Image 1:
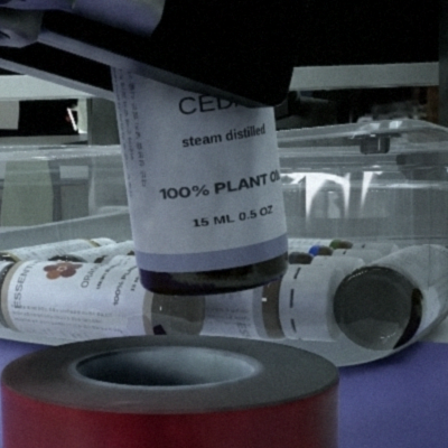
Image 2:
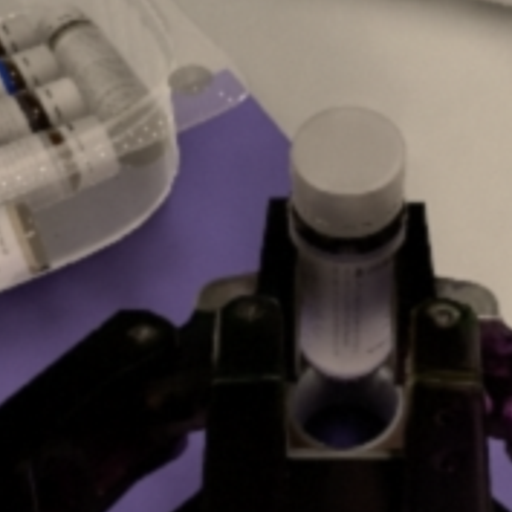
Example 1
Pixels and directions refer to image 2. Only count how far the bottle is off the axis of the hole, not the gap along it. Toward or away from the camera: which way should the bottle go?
Toward the camera

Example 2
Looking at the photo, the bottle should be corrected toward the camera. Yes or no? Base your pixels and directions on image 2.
Yes

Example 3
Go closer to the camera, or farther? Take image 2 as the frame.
Closer.

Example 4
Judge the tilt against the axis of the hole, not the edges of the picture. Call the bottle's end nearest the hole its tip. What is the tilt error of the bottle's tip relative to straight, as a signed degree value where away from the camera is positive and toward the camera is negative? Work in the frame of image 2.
+7°

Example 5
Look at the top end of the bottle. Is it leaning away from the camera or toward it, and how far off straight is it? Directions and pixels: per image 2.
Toward the camera, 7 degrees

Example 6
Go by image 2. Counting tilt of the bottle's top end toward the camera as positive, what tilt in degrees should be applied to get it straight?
-7°
